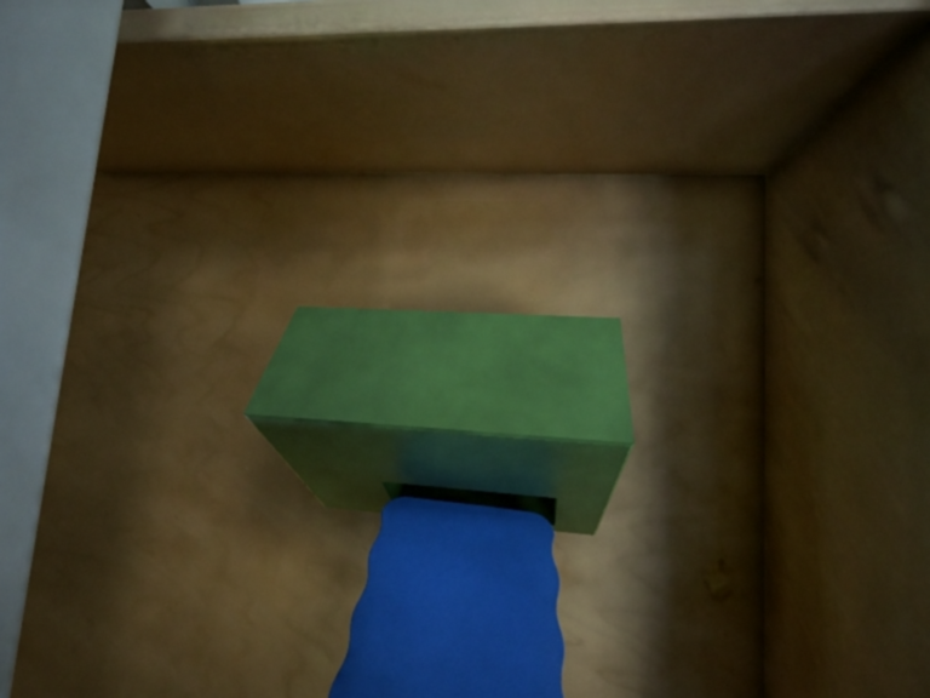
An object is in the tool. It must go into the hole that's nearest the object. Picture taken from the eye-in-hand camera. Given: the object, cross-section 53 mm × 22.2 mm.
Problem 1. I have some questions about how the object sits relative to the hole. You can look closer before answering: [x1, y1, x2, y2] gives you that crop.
[290, 328, 660, 698]
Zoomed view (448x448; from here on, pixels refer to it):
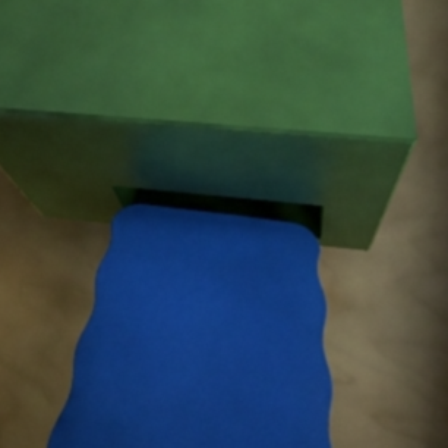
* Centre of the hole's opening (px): [219, 213]
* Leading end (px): [216, 237]
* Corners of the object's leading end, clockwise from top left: [129, 199], [310, 223], [296, 274], [129, 250]
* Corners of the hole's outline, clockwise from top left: [110, 185], [327, 206], [320, 238], [128, 219]
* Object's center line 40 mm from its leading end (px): [197, 406]
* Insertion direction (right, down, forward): [0.13, -0.77, 0.62]
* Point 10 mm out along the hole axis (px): [214, 252]
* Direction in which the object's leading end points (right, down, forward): [0.10, -0.55, 0.83]
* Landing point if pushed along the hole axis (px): [218, 220]
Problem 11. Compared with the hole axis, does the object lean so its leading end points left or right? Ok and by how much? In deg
Left, 0.7°
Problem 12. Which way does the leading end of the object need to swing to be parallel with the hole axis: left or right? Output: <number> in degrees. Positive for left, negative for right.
-0.7
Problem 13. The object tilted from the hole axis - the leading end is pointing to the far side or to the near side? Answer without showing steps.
Far side
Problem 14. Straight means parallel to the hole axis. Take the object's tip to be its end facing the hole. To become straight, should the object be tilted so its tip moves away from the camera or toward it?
It should be tilted so its tip moves toward the camera.
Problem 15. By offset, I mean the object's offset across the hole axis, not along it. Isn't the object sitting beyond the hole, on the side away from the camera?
Yes
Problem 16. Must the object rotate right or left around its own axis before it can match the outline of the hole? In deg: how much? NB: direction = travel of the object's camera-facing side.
Left, 7.1°
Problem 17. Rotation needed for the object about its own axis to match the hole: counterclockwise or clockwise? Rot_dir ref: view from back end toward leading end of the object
Counterclockwise
